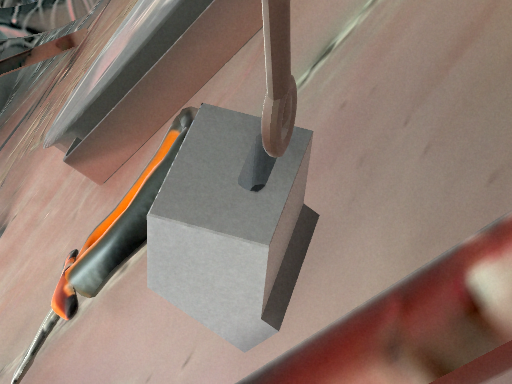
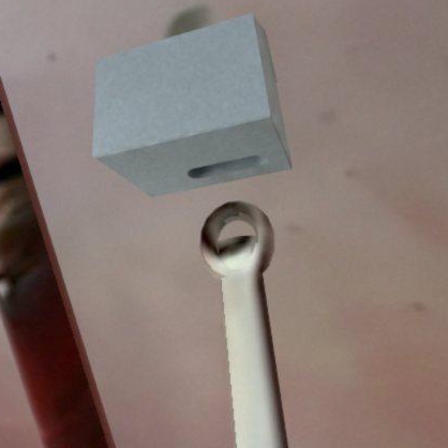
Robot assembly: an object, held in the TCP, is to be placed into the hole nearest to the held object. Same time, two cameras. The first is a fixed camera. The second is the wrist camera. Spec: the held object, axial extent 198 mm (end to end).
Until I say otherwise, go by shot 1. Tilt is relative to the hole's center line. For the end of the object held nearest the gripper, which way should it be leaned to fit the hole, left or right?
right

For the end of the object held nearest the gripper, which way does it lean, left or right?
left

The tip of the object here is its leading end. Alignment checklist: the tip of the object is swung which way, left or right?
right

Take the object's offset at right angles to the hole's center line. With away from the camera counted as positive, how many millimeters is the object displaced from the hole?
-3.1 mm

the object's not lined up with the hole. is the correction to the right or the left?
to the left

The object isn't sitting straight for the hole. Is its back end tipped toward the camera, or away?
Away

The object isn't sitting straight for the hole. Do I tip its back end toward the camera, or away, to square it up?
Toward
